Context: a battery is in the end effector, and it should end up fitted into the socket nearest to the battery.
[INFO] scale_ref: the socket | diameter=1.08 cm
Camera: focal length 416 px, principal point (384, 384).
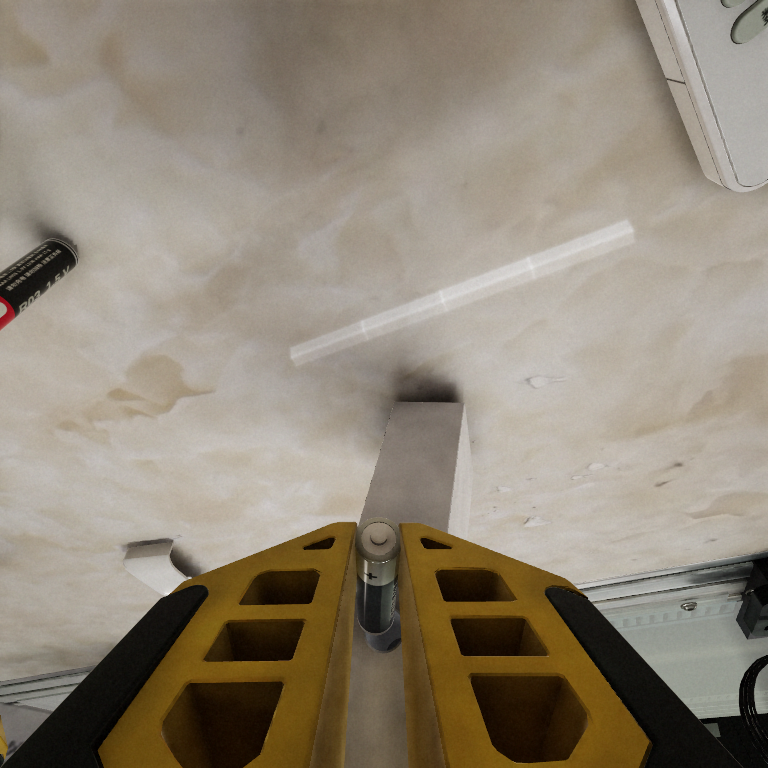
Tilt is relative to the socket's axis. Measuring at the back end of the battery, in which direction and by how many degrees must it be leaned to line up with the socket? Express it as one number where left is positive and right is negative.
+14°
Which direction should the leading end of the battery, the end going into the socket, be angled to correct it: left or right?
right
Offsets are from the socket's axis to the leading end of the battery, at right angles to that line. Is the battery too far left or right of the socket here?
left
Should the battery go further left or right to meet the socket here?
right
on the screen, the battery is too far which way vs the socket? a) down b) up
b
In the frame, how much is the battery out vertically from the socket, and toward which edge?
2.0 mm, toward the top edge
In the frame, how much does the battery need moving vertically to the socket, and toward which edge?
2.0 mm, toward the bottom edge
